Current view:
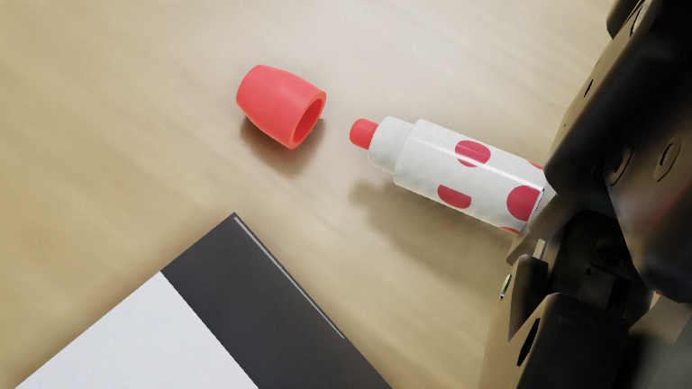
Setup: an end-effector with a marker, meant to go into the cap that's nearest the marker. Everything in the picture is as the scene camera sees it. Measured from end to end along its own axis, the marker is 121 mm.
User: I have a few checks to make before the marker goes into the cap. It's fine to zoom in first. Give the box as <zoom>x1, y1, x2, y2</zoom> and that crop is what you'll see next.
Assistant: <zoom>200, 0, 540, 340</zoom>
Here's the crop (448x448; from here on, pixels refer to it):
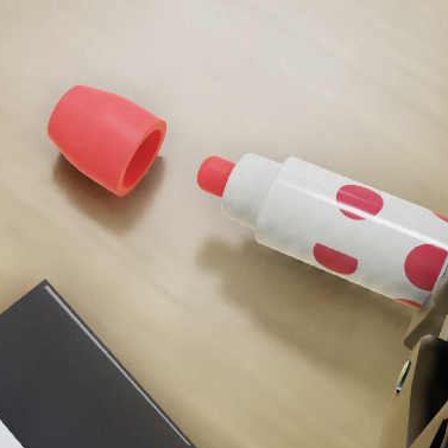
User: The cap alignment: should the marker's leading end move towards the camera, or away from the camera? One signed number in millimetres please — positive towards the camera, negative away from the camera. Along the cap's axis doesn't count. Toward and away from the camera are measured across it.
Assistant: -7.5
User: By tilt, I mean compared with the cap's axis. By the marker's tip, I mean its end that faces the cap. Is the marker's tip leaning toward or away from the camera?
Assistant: It's leaning away from the camera.
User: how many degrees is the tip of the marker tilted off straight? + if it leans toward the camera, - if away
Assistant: -5.8°
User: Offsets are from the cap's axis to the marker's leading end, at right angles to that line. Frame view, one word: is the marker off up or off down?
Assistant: up
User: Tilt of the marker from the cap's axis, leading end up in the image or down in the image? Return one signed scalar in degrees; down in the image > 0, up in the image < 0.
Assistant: +9.0
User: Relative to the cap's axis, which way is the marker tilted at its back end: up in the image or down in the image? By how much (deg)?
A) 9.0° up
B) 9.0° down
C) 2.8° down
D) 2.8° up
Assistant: A
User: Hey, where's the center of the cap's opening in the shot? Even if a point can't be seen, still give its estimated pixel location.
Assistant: (142, 158)
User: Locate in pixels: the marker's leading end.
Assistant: (201, 169)
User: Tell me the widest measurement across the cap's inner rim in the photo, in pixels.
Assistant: 68 px
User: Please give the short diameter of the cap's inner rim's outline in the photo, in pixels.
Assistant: 18 px
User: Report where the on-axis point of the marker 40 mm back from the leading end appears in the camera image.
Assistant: (402, 251)
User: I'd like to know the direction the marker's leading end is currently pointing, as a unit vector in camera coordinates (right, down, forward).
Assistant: [-0.88, -0.38, 0.27]
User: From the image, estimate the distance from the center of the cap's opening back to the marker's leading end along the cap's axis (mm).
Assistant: 13.0 mm
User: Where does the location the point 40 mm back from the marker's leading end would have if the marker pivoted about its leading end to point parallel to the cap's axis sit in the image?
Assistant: (386, 283)
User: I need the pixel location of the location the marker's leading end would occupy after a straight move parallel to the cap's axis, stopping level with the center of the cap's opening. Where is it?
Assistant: (144, 134)
